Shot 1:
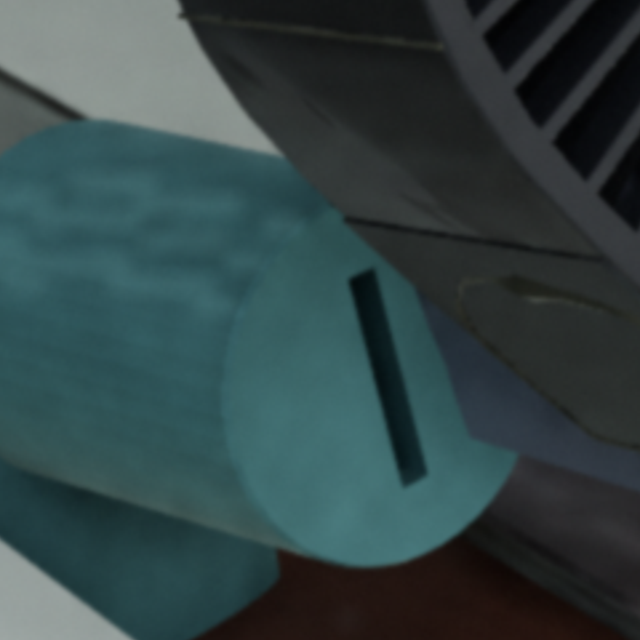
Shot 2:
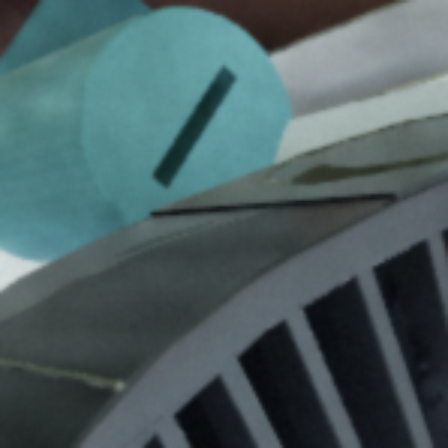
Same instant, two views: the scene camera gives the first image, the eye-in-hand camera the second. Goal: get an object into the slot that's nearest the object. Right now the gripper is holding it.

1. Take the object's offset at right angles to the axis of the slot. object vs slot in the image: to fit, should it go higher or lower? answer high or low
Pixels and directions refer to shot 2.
high

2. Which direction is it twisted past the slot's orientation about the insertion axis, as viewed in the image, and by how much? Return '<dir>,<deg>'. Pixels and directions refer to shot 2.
counterclockwise,8

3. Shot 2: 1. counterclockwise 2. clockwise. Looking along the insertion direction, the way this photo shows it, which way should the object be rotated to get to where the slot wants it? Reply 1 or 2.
2

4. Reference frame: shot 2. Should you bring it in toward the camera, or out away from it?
Out away from it
